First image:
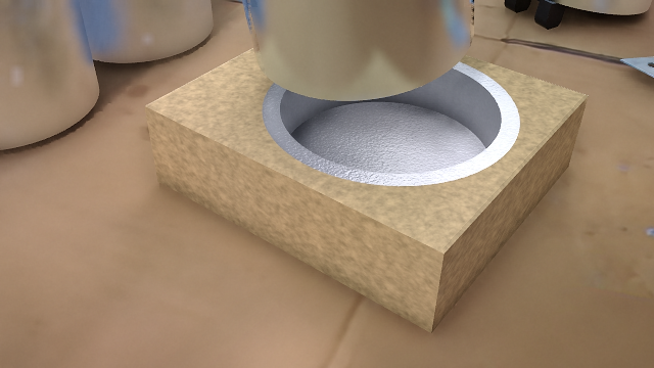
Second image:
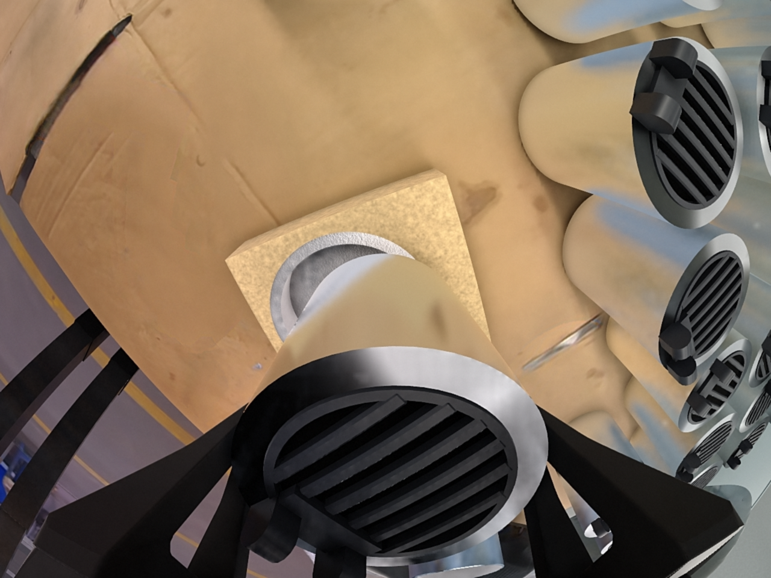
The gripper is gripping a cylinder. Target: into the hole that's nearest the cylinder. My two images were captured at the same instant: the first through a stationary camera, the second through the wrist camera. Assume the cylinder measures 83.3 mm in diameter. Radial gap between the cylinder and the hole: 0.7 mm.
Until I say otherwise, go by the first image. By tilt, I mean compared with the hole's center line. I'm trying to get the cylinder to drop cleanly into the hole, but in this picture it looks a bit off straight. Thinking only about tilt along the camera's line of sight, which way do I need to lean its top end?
Away from the camera
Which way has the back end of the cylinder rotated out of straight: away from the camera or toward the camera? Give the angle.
Toward the camera, 6°
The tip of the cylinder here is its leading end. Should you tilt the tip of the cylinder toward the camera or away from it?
toward
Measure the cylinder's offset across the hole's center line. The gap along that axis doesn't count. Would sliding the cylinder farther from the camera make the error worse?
Yes
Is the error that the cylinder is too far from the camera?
Yes
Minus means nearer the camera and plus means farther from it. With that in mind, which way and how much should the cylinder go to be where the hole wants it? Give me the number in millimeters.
-13.8 mm
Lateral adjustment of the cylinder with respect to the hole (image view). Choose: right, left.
Right
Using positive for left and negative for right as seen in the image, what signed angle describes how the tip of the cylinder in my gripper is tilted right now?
-8°
